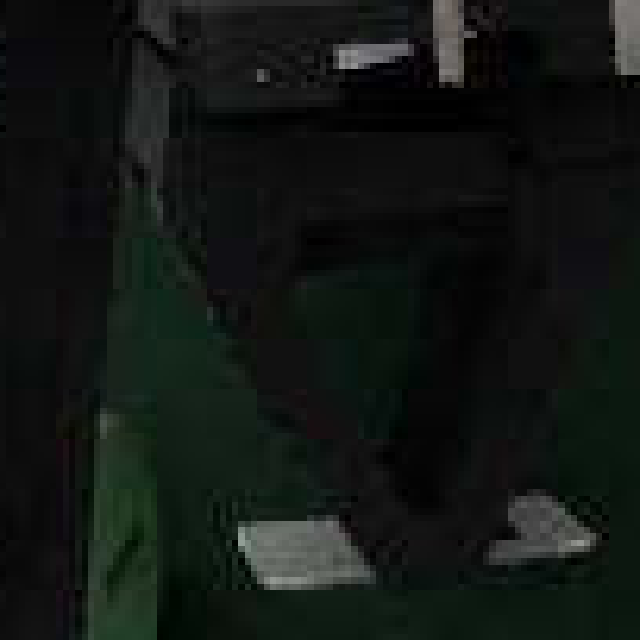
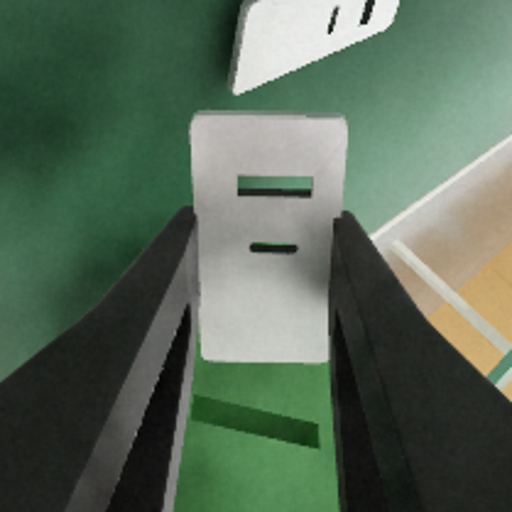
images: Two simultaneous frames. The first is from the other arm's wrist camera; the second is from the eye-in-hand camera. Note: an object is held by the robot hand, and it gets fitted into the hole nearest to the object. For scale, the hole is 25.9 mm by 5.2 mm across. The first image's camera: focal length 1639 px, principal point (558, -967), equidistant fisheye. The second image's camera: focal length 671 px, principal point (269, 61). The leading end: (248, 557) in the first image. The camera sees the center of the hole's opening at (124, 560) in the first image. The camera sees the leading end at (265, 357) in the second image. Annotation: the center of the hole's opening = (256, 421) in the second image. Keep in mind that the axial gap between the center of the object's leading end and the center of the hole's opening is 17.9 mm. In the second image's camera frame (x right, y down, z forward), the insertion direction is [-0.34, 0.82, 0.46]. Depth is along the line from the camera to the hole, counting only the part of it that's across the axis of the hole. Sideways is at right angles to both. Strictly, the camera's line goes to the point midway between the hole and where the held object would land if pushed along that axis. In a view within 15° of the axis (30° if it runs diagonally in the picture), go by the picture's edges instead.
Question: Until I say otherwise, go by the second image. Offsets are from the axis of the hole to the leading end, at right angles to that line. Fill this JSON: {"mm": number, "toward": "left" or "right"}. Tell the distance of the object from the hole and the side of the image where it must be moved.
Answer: {"mm": 4.2, "toward": "right"}
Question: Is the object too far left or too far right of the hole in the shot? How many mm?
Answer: Left, 4.2 mm
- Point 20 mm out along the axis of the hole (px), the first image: (258, 567)
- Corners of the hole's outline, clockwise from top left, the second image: (193, 394), (318, 423), (320, 449), (190, 419)
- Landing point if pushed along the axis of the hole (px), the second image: (234, 415)
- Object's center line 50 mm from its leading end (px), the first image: (565, 519)
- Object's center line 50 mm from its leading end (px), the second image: (269, 119)
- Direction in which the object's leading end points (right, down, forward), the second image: [-0.01, 0.89, 0.46]
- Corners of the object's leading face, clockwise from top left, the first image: (234, 525), (262, 579), (263, 590), (235, 536)
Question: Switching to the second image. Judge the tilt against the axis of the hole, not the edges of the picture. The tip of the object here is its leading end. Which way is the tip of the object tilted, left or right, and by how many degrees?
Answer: Right, 18 degrees
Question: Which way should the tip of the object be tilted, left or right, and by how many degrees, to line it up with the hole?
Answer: Left, 18 degrees
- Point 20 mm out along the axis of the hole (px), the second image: (293, 356)
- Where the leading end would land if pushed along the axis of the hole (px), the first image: (131, 550)
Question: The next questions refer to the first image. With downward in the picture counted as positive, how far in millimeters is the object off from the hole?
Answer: -1.8 mm
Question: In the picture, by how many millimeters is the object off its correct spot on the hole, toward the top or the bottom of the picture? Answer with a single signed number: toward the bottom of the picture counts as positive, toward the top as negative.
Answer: -1.8 mm
